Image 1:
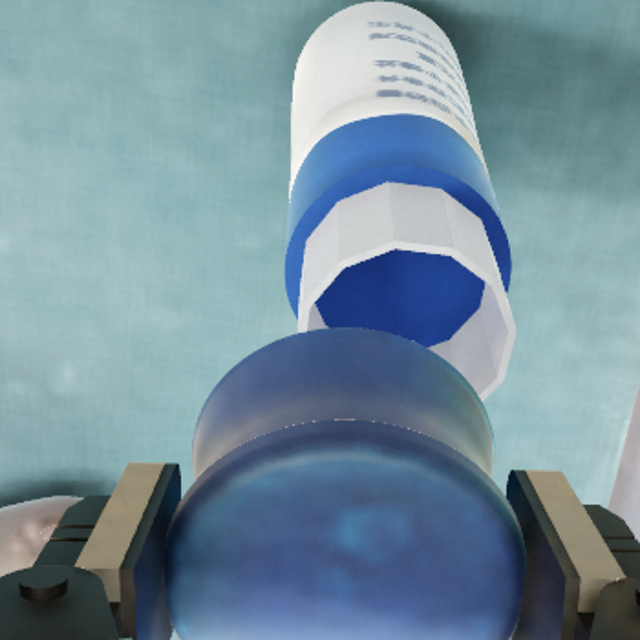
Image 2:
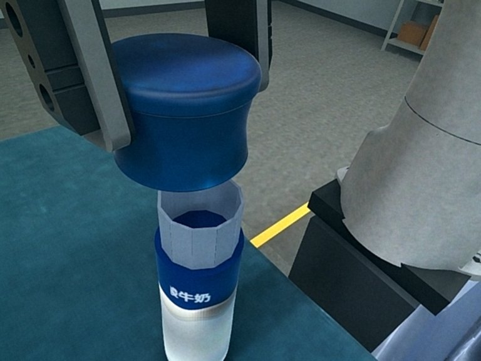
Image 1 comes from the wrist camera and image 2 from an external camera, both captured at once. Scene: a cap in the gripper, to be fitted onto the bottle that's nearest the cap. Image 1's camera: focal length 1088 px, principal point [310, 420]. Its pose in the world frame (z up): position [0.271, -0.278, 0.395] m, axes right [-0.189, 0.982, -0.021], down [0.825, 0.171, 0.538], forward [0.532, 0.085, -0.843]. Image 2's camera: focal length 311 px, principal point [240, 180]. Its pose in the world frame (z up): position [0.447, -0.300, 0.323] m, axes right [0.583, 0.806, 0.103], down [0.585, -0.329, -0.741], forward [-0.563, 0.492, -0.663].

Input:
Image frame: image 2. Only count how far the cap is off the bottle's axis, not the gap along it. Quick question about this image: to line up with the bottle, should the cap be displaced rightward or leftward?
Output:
It should be displaced rightward.
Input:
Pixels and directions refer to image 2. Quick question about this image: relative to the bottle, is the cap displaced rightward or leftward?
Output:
It's displaced leftward.
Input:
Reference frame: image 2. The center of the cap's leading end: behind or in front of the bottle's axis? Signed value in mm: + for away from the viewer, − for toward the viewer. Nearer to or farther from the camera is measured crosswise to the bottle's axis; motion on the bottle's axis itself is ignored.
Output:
-9.0
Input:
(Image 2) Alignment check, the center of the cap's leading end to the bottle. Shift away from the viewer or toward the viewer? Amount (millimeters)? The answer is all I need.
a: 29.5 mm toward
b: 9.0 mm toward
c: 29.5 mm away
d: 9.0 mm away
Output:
d
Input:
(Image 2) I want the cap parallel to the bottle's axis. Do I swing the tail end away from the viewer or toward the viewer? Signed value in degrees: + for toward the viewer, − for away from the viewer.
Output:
0
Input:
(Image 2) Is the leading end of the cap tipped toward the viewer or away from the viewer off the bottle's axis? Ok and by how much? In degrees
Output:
0°
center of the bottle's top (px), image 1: [404, 343]
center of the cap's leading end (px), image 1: [342, 459]
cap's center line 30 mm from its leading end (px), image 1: [343, 587]
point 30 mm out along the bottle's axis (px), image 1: [414, 434]
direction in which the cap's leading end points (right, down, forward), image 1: [0.02, -0.53, 0.85]
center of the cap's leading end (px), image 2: [183, 148]
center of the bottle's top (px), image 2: [201, 197]
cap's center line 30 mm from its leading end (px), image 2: [180, 65]
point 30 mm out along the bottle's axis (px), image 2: [202, 143]
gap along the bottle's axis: 34.1 mm
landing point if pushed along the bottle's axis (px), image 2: [184, 212]
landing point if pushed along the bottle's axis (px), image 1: [342, 353]
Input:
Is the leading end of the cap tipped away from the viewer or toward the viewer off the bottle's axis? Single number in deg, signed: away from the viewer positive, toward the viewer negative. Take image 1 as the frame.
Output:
1
